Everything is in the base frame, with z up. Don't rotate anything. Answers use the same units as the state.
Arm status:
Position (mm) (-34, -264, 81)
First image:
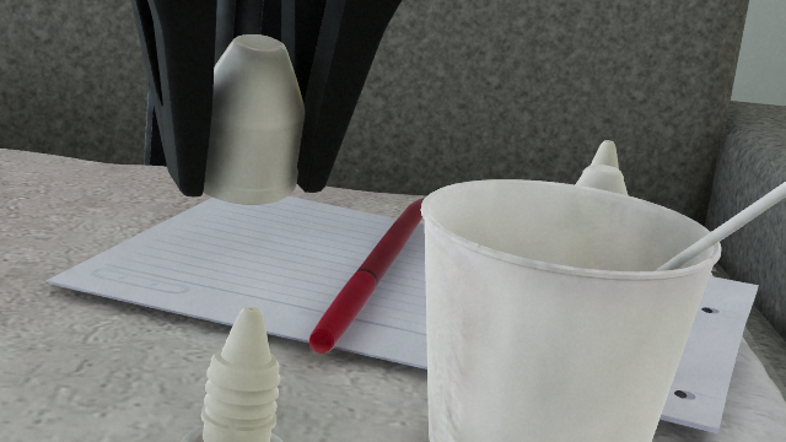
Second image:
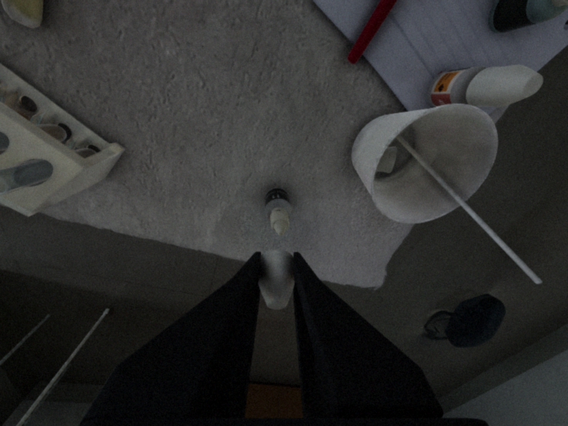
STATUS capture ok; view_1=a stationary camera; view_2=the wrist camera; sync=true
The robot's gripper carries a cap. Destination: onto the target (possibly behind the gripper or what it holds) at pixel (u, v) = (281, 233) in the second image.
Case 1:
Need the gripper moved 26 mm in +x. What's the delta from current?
(26, 0, 0)
